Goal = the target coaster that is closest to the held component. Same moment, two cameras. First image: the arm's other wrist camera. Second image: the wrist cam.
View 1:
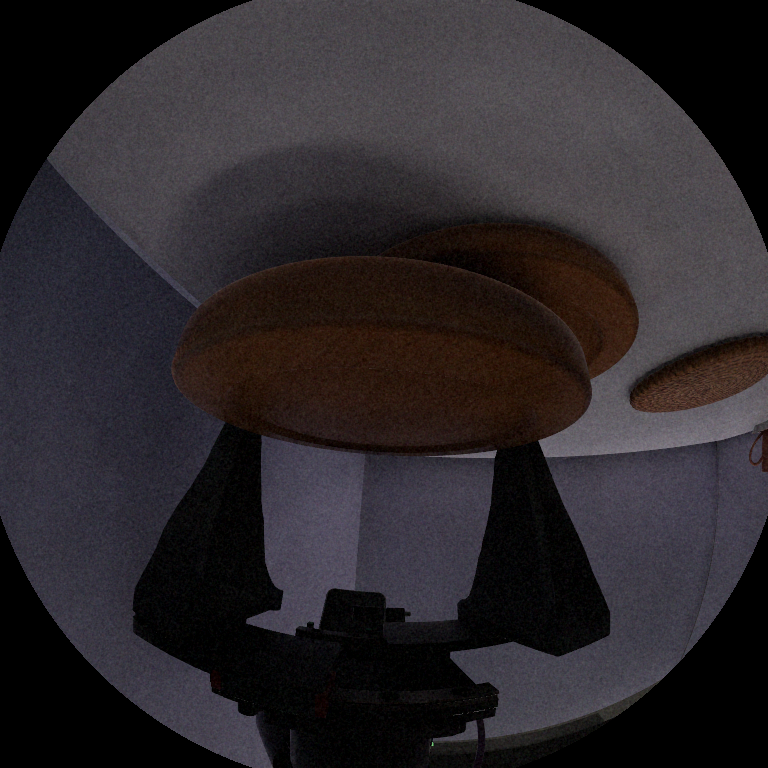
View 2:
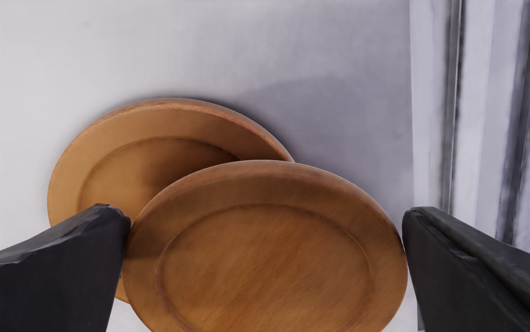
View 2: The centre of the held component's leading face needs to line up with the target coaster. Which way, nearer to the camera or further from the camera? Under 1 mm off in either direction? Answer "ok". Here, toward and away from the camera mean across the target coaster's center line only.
nearer
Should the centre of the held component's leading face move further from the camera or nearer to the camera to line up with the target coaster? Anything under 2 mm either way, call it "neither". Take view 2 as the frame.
nearer
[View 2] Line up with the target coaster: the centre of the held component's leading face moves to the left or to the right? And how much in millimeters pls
left, 30 mm
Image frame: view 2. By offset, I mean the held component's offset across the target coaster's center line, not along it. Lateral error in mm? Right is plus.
30 mm
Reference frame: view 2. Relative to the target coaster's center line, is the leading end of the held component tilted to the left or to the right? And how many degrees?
right, 0.8 degrees
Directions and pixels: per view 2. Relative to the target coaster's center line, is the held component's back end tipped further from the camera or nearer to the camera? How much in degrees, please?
further, 3.5 degrees
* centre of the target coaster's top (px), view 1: (485, 362)
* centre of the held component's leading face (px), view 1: (381, 400)
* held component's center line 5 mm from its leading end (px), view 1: (380, 421)
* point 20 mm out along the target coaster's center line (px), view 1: (487, 430)
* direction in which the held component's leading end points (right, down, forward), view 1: [0.06, -0.93, 0.37]
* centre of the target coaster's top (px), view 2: (180, 225)
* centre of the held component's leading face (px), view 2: (264, 271)
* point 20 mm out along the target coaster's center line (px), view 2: (171, 265)
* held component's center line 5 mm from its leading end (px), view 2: (264, 283)
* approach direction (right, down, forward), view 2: [-0.01, -0.53, 0.85]
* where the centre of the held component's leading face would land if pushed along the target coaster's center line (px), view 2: (264, 240)
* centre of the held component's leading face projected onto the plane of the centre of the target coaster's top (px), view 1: (386, 341)
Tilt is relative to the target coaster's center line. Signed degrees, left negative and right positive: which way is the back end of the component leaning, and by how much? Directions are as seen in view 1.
+1.8°
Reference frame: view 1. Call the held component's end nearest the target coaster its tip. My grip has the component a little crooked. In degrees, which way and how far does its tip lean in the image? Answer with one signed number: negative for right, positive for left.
1.8°
